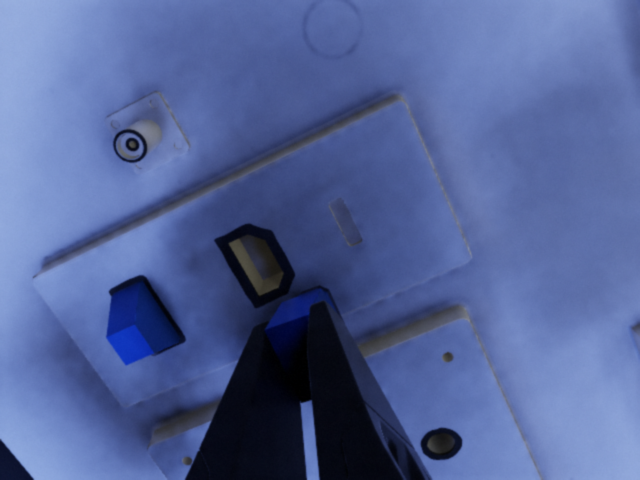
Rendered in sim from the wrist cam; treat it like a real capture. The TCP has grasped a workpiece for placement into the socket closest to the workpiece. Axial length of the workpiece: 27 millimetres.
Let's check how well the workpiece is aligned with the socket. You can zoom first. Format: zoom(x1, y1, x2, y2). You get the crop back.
zoom(190, 160, 480, 450)
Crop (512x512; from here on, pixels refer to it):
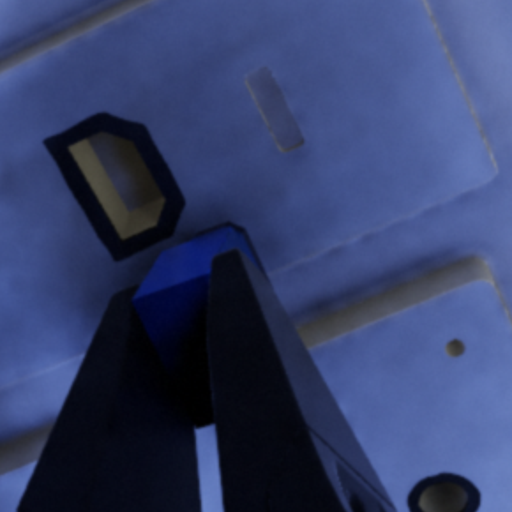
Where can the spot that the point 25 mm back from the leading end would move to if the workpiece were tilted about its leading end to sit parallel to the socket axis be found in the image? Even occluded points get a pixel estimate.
(238, 357)
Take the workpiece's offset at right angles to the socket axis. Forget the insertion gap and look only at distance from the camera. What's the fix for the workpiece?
Move it toward the camera.
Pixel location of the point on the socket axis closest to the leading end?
(117, 196)
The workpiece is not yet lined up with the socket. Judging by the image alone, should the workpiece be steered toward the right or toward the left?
Toward the left
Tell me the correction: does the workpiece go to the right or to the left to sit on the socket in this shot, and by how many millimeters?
To the left, 20.5 millimeters
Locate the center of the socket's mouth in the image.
(120, 185)
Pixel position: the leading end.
(239, 270)
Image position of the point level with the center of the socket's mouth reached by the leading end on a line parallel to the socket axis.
(239, 257)
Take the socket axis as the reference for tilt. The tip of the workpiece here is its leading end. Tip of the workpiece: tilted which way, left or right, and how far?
11° to the right
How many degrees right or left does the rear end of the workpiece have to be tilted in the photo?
11° right.
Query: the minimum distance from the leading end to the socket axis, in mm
22.9 mm
